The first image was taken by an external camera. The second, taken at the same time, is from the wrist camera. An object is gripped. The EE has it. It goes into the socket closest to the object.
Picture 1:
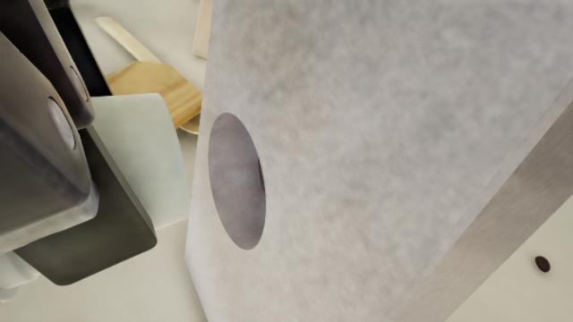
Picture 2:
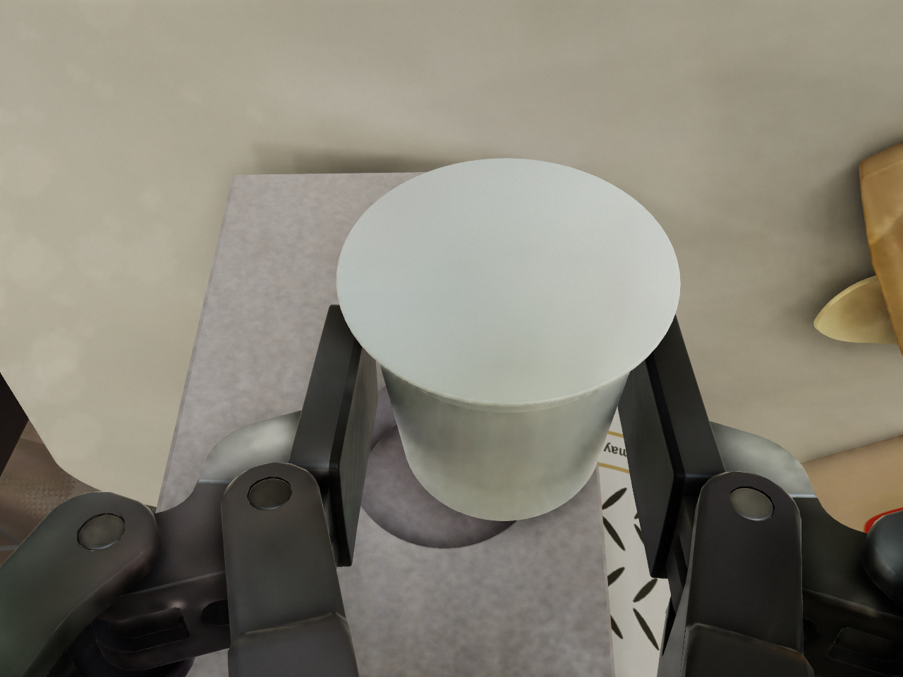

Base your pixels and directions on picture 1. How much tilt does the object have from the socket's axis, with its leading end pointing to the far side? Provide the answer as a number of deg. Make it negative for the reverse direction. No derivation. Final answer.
-5

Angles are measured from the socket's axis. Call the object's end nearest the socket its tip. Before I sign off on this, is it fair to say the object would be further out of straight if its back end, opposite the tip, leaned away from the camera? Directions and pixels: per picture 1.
Yes

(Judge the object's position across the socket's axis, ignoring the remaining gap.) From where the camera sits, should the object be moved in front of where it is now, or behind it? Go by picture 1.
in front

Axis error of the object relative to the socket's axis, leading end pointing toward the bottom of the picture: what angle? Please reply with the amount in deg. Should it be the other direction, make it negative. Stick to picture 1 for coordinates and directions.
-5

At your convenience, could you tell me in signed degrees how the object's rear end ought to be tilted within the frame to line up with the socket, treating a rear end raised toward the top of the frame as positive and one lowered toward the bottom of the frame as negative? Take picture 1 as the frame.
+5°

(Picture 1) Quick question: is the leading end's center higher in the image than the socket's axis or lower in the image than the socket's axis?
Higher
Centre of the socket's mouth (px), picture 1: (232, 181)
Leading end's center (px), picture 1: (171, 156)
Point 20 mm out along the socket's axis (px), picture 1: (164, 194)
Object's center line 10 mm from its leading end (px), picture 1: (135, 164)
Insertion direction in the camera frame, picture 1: [0.85, -0.14, 0.51]
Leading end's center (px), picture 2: (501, 432)
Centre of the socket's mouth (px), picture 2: (446, 450)
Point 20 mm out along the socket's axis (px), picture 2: (441, 404)
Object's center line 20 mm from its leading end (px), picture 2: (503, 367)
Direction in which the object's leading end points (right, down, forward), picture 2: [0.03, 0.64, 0.77]
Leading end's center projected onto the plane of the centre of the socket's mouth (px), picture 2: (500, 465)
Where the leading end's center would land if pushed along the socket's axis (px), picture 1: (220, 150)

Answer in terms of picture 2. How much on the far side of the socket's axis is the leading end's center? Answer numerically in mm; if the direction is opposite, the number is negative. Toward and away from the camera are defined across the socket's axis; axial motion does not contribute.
-3.9

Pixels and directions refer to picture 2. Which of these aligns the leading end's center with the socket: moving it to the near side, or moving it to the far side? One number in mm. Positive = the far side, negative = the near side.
3.9
